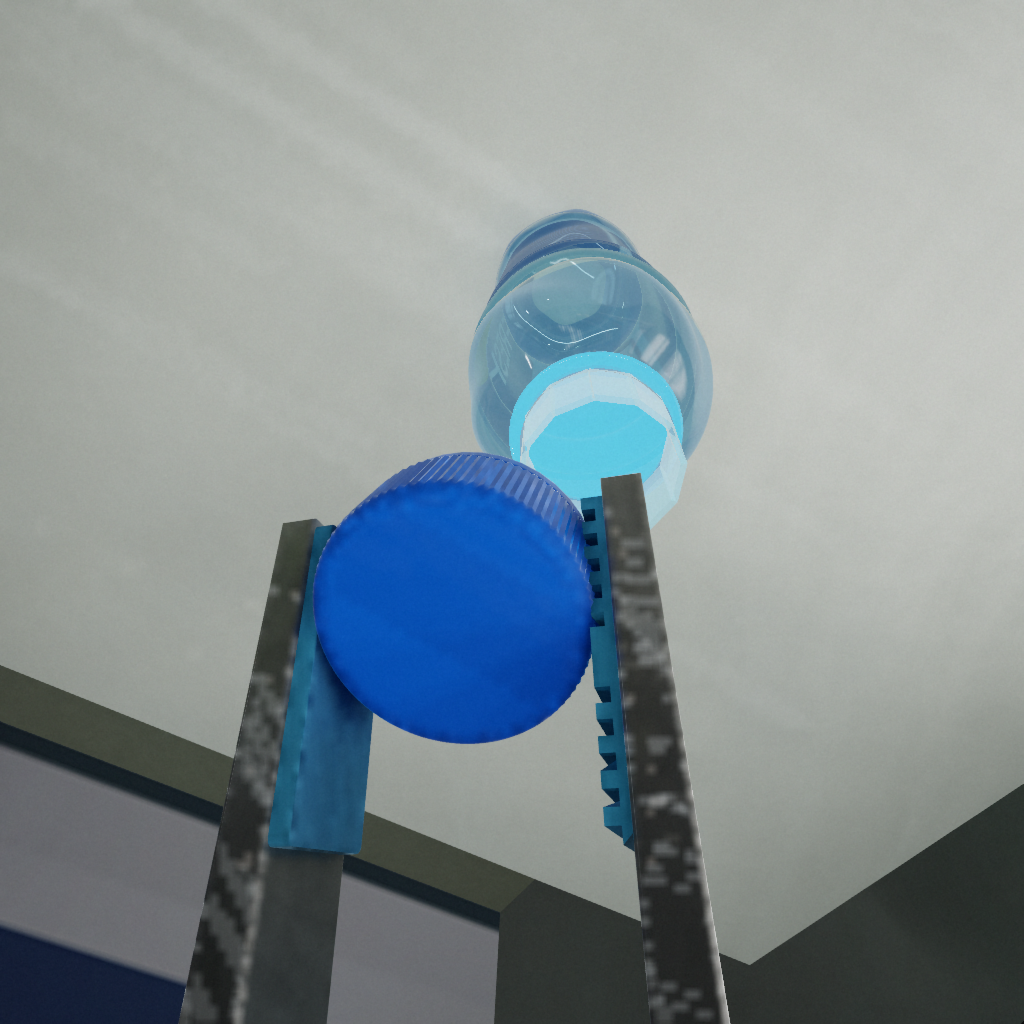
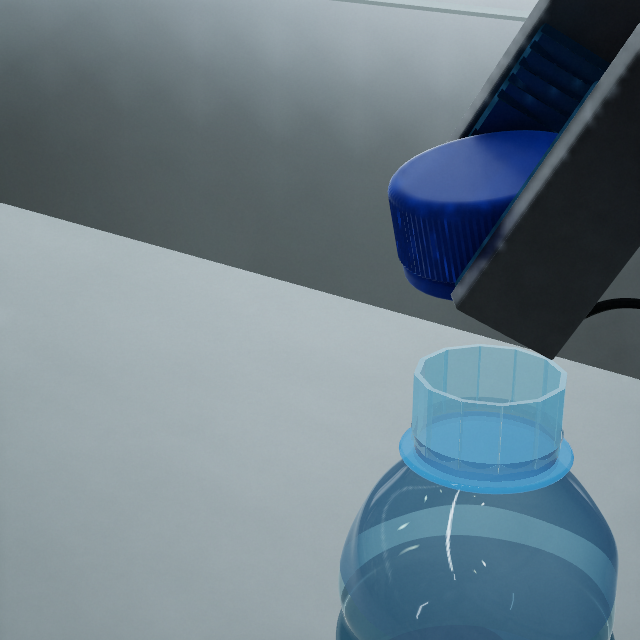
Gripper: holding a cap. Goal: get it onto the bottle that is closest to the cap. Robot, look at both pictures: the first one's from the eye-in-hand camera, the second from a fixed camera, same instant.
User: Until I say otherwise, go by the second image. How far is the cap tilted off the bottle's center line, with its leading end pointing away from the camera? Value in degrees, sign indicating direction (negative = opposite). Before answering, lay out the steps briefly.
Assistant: If it were straight, the cap would be seen about 72° from end-on
It's seen about 65° from end-on
Its tail end leans 72 - 65 = 7° closer to the camera, so its leading end points farther from the camera
=> 7
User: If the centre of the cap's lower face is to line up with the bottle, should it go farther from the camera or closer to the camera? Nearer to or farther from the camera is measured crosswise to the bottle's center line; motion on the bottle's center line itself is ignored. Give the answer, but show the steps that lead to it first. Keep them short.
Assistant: The second image: leading end at (501, 257), bottle at (490, 373)
The first image: leading end at (476, 568), bottle at (601, 474)
Let g be the gap along the axis, d the offset away from the second image's camera, and s the offset to the right in the second image
s ≈ 0.8 mm
In the second image it looks 24.0 mm out along the axis: 0.92 g + 0.4 d = 24.0
In the first image it looks -23.2 mm across the axis (right is positive): 0.97 d - 0.24 s = -23.2
Solving: g = 36.4 mm, d = -23.7 mm
=> farther
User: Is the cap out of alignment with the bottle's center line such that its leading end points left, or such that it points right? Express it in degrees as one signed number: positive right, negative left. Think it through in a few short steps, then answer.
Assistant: Leading end at (501, 257)
20 mm back along its center line: (487, 167)
If it were straight, that would be at (507, 162)
The difference has a component of 19.3 px left
At about 5.04 px/mm, that's 19.3 / 5.04 = 3.8 mm
Its tail end leans asin(3.8 / 20) = 11° that way, so its leading end points right
=> 11
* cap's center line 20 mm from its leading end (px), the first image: (447, 624)
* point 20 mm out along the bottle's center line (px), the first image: (610, 521)
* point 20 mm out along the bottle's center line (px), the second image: (495, 292)
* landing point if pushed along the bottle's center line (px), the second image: (491, 416)
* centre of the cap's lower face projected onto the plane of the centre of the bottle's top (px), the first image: (491, 473)
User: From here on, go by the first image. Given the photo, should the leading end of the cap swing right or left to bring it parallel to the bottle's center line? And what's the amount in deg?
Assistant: left, 6°
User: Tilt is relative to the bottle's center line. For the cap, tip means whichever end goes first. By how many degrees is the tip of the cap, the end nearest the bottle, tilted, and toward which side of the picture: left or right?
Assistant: 6° to the right
